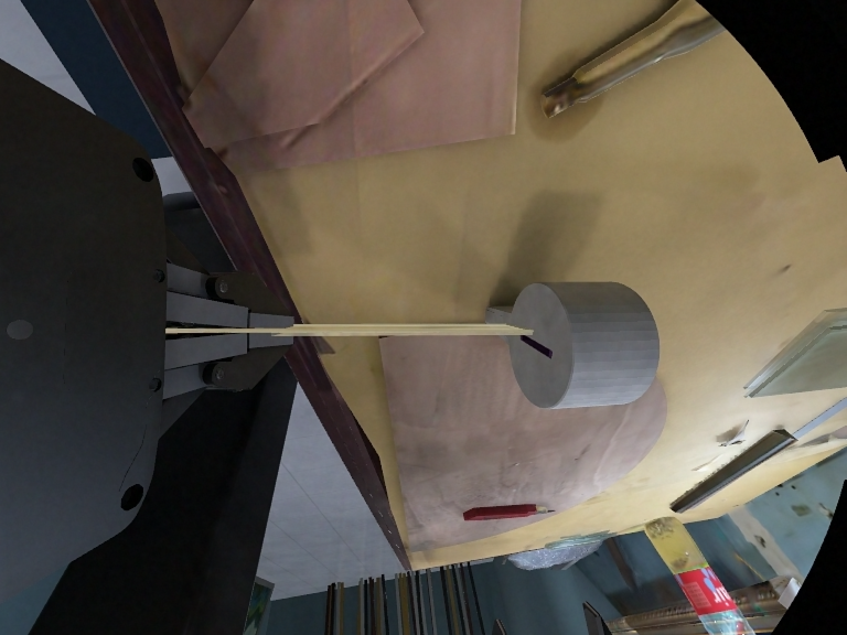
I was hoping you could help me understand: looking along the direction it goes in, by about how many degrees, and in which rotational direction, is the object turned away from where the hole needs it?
7° counterclockwise

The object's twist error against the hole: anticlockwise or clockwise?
The twist error is anticlockwise.

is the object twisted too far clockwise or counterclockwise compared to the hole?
counterclockwise

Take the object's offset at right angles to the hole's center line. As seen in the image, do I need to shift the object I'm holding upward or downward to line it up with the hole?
downward

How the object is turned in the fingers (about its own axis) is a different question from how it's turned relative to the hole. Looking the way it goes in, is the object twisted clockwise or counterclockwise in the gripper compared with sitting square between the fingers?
It's twisted clockwise in the gripper.

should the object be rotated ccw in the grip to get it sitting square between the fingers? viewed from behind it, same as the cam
yes
